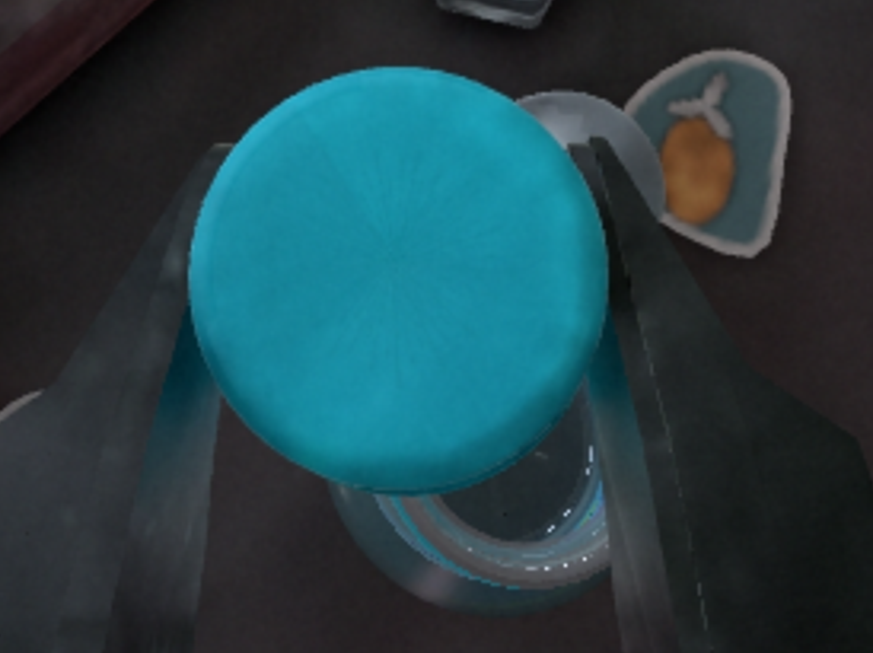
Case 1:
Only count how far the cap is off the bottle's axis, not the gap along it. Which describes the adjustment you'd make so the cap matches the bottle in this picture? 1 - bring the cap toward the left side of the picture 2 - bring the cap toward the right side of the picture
2
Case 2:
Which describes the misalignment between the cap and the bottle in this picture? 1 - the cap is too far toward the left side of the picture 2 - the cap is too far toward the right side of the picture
1
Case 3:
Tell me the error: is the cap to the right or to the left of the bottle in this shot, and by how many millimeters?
To the left, 10.6 millimeters
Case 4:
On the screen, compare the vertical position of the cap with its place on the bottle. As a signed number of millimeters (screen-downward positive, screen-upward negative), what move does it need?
+11.4 mm
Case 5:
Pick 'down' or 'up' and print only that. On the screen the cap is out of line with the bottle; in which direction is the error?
up
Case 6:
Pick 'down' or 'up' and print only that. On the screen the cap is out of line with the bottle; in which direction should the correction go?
down
